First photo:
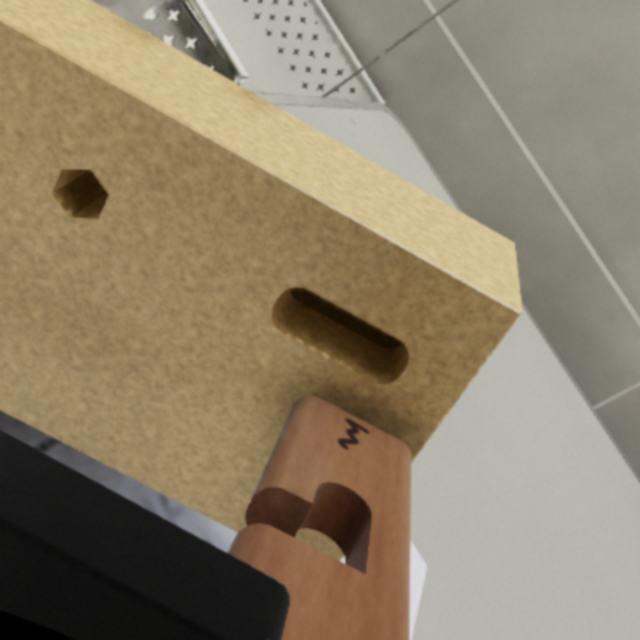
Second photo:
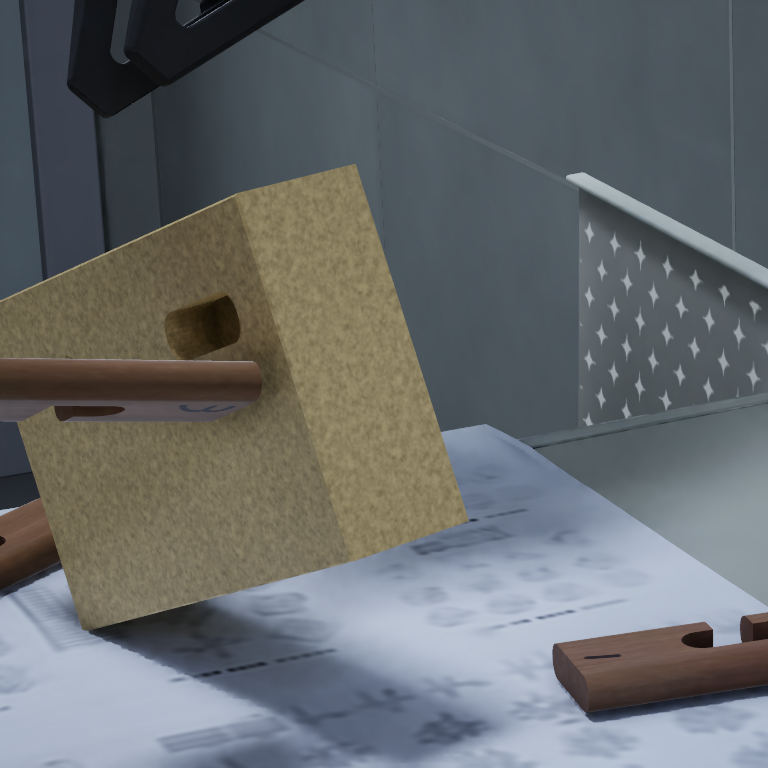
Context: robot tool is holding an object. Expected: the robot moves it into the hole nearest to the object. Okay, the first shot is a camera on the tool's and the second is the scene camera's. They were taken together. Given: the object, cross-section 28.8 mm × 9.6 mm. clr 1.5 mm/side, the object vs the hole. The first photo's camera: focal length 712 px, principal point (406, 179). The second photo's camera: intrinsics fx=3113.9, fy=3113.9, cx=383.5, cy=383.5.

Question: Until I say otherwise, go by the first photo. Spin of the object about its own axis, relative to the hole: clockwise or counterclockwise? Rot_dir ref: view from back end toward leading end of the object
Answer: Counterclockwise

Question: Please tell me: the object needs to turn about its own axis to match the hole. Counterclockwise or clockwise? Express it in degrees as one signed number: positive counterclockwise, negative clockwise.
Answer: -2.5

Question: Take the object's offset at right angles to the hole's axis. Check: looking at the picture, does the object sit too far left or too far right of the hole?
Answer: Too far right

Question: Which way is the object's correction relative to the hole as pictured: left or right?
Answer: Left

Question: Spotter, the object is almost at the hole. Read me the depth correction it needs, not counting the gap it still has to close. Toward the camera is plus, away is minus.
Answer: +19.8 mm

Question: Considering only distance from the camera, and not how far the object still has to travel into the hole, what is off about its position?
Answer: It is too far from the camera

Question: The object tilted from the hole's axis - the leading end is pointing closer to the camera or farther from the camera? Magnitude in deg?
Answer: Farther, 15.1°

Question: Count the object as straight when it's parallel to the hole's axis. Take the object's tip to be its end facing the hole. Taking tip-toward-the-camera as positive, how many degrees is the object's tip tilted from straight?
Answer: -15.1 degrees
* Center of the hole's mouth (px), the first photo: (340, 336)
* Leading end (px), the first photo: (349, 438)
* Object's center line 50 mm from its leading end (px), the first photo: (319, 586)
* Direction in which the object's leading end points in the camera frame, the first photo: [0.01, -0.08, 1.00]
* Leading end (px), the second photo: (231, 392)
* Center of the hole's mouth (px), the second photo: (201, 327)
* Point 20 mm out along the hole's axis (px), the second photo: (133, 346)
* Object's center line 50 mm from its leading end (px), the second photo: (38, 390)
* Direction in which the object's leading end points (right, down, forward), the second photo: [0.84, 0.01, 0.54]
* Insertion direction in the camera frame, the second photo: [0.76, -0.23, 0.60]
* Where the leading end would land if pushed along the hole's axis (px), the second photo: (252, 385)
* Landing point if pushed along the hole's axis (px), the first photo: (354, 419)
